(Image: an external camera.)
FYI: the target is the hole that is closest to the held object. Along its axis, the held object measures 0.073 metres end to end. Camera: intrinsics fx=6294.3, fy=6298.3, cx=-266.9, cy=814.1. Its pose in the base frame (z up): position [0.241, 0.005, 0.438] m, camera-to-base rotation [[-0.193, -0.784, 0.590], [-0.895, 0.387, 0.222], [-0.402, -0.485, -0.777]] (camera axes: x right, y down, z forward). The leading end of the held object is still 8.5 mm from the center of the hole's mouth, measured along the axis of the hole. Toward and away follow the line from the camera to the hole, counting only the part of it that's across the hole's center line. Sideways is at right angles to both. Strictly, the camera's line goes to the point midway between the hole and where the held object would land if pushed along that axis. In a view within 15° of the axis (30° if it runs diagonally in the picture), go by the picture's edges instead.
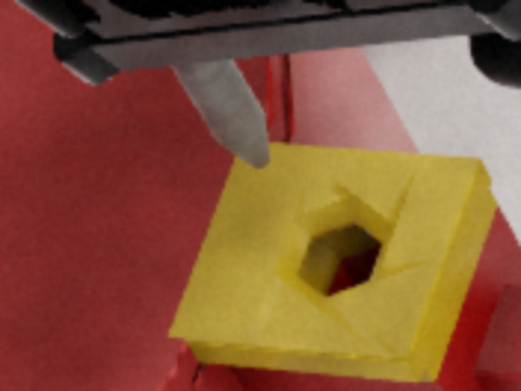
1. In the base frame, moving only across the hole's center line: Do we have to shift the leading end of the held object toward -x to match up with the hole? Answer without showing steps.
yes
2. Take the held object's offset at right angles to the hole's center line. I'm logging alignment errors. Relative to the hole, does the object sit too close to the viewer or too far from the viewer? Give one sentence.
It sits too far from the viewer.
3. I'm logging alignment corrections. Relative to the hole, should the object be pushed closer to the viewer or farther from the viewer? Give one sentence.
It should be pushed closer to the viewer.
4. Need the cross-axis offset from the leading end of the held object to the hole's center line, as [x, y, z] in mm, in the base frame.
[-3.2, -1.8, 0.0]
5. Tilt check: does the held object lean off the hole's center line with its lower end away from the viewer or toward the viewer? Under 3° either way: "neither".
neither
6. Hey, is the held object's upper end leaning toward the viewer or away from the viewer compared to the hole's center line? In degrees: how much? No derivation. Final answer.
0°
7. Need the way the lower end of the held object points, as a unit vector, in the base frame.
[0.01, 0.00, -1.00]
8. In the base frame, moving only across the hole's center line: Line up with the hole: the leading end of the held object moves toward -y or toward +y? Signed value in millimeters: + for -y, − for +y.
2
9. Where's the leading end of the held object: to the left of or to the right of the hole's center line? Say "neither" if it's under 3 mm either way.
neither
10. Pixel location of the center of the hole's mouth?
(334,249)
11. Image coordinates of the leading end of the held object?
(261,162)
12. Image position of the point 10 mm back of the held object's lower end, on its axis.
(214,84)
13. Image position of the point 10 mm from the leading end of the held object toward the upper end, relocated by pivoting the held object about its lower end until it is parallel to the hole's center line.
(214,83)
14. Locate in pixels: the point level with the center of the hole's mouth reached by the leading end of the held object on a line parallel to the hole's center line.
(300,227)
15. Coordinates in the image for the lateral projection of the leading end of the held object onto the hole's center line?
(295,184)
